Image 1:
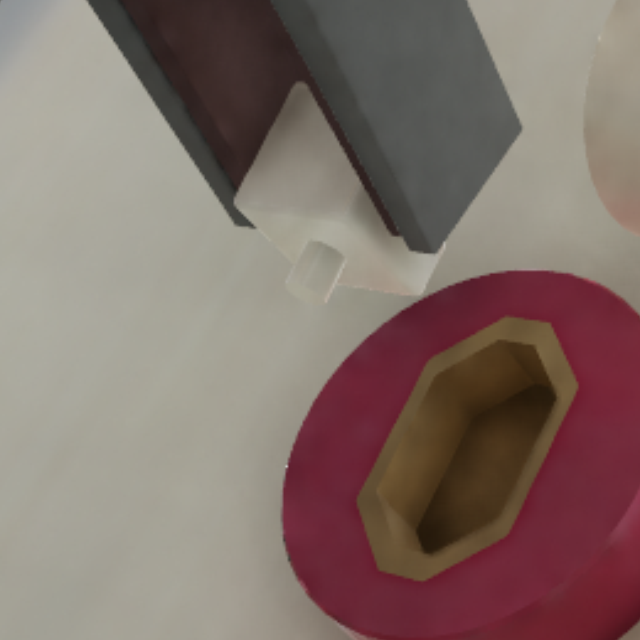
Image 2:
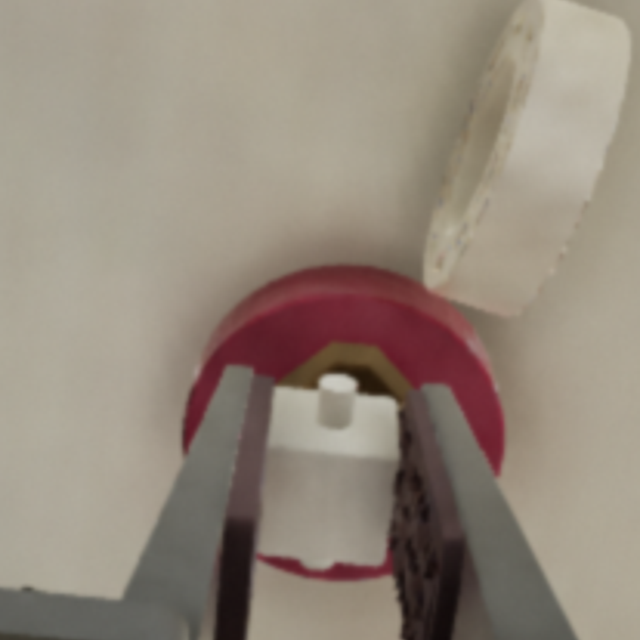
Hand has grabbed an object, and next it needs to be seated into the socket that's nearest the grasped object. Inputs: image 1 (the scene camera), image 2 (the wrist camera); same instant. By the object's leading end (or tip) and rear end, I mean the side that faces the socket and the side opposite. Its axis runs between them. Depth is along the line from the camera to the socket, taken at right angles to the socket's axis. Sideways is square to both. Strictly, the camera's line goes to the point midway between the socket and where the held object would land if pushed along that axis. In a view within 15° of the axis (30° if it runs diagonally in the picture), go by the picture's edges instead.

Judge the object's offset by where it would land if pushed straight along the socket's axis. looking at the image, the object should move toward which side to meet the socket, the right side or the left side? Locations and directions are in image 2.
the right side
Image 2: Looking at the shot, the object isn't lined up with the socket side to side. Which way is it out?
Left
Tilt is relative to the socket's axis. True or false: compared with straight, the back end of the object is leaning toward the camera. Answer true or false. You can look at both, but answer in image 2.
false
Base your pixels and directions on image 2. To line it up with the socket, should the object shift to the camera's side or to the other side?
the other side
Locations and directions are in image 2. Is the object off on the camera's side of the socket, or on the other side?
the camera's side
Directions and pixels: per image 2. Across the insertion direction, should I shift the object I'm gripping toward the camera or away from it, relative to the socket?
I should shift it away from the camera.
